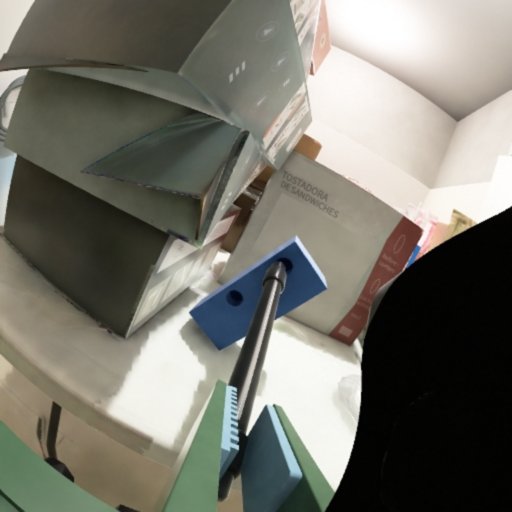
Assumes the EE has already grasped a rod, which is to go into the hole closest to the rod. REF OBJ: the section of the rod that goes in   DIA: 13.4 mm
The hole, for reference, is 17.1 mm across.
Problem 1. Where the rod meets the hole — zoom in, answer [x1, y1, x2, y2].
[240, 200, 340, 300]
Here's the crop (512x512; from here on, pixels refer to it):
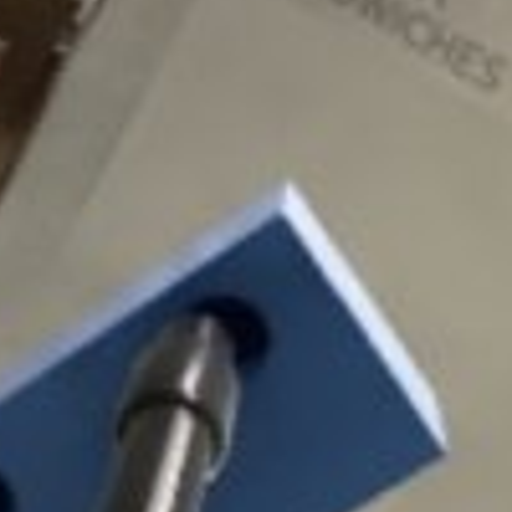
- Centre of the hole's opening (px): [222, 341]
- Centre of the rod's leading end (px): [195, 346]
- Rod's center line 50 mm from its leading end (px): [159, 475]
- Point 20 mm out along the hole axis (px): [213, 372]
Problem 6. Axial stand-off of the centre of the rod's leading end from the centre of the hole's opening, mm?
Hard to tell from this far: about 0 to 23 mm. A closer look would help.
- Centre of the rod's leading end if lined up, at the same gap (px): [221, 343]
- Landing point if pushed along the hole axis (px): [196, 344]
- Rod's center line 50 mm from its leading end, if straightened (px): [162, 435]
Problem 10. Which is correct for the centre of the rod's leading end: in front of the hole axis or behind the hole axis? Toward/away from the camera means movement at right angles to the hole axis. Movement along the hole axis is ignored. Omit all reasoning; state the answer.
Behind
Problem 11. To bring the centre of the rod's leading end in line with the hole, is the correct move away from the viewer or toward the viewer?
Toward
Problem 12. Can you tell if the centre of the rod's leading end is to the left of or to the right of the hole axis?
Left
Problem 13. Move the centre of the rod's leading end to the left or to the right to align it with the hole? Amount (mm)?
Right, 4 mm
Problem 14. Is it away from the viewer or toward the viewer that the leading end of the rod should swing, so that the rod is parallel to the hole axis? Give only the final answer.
Away
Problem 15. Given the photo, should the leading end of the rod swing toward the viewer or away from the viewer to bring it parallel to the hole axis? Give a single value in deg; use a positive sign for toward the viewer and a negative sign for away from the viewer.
-7.1
